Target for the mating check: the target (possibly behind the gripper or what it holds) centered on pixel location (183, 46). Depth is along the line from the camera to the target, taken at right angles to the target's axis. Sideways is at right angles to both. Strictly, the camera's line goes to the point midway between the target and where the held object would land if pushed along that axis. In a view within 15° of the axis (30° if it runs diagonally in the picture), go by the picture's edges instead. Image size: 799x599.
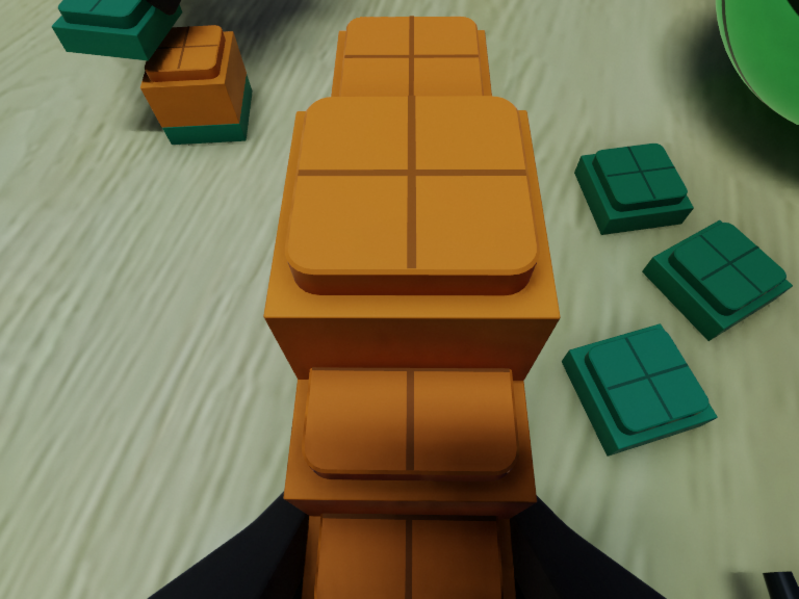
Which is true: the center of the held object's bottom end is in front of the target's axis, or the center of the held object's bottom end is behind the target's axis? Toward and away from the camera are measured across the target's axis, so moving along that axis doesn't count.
Behind

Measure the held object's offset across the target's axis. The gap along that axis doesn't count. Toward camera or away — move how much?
11.1 mm toward the camera.

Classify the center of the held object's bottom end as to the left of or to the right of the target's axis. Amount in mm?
Left, 16.7 mm

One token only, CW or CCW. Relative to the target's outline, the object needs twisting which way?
CCW

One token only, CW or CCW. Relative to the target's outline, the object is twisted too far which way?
CW

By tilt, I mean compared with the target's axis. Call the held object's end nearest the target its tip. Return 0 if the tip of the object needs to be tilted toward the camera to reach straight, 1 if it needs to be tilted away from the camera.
1

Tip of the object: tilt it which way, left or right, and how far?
2° to the right

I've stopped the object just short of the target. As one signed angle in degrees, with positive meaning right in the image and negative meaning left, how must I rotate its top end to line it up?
-2°

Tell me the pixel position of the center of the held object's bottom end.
(126, 31)

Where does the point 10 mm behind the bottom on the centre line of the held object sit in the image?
(113, 4)

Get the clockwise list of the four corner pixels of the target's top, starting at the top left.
(154, 27), (223, 23), (214, 68), (141, 71)

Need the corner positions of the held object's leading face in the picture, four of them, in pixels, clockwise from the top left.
(106, 4), (182, 12), (148, 61), (65, 52)

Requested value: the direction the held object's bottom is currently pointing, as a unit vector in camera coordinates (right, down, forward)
[0.00, 0.52, 0.85]

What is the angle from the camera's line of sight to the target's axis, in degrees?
59°

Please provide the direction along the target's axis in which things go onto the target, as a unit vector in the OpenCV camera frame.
[0.02, 0.48, 0.87]

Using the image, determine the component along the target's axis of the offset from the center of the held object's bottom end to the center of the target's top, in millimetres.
5.1 mm

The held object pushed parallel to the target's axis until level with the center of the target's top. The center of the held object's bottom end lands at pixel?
(133, 44)
